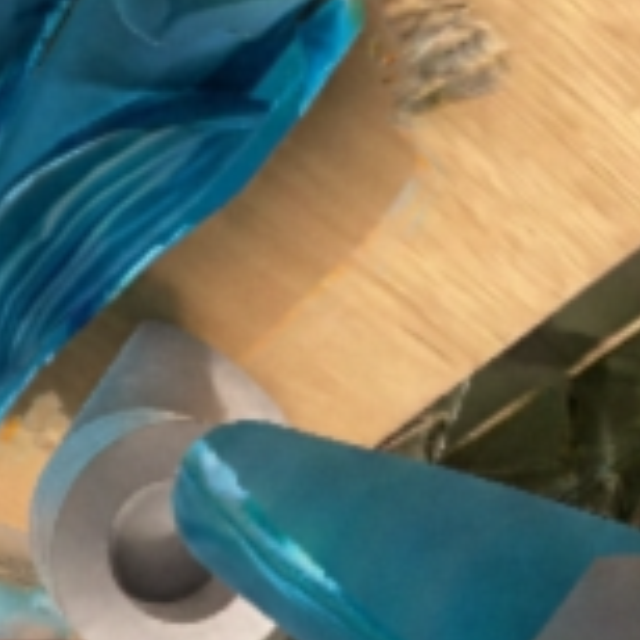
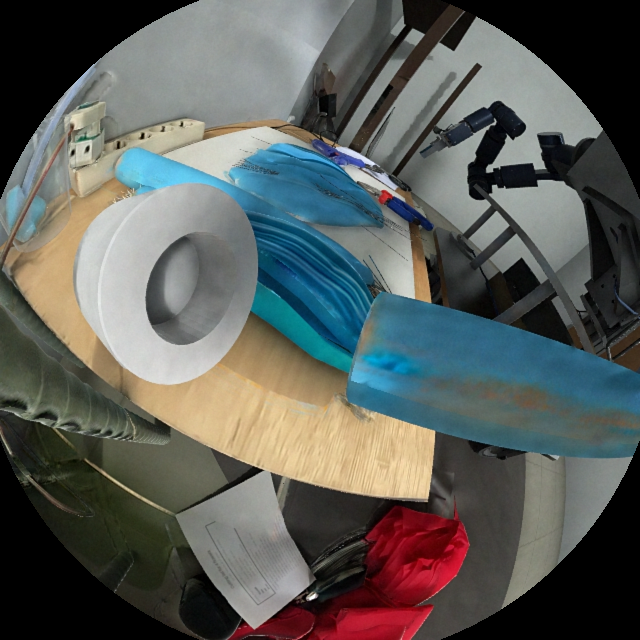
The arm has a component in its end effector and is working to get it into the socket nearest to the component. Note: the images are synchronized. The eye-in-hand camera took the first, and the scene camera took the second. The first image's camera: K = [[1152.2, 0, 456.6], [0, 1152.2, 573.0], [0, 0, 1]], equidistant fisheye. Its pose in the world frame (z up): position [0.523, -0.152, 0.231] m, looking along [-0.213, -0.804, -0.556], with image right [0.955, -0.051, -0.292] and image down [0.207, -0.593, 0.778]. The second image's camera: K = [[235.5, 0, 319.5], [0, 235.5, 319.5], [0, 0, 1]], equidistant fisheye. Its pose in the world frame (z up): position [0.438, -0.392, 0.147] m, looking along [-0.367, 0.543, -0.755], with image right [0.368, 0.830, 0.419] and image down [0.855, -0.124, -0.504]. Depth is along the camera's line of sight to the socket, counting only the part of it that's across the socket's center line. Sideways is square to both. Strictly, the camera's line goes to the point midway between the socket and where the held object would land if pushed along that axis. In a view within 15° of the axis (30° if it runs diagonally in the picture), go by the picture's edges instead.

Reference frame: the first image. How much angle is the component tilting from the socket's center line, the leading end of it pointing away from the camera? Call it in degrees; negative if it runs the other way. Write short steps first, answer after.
If it were straight, the component would be seen about 20° from end-on
It's seen about 20° from end-on
Its tail end leans 20 - 20 = 0°
Final answer: 0
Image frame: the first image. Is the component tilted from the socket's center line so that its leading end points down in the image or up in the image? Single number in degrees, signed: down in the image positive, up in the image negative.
-1
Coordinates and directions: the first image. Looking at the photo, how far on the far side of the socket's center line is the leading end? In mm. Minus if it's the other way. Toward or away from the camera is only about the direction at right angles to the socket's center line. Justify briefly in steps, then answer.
The first image: leading end at (251,501), socket at (181,552)
The second image: leading end at (364,345), socket at (197,288)
Let g be the gap along the axis, d the offset away from the first image's camera, and s the offset downward in the first image
s ≈ -19.0 mm
In the first image it looks 6.4 mm out along the axis: 0.32 g + 0.94 d + 0.09 s = 6.4
In the second image it looks 52.0 mm out along the axis: 0.65 g - 0.4 d - 0.64 s = 52.0
Solving: g = 55.1 mm, d = -10.1 mm
Final answer: -10.1
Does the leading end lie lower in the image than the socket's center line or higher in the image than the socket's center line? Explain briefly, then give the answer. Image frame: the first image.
Leading end at (251,501), socket at (181,552)
Gap along the axis ≈ 55.1 mm
Pushed straight in, it lands at (185,472)
Its miss has a component of 71.5 px up in the image
Scale that way ≈ 3.77 px/mm
Offset = 71.5 / 3.77 = 19.0 mm
Final answer: Higher
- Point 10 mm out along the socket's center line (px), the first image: (191,559)
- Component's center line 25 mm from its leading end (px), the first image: (288,520)
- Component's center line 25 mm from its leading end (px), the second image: (439,366)
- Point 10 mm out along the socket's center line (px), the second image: (216,294)
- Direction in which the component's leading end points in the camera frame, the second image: [-0.91, -0.25, 0.33]
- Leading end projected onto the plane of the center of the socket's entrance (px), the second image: (233,304)
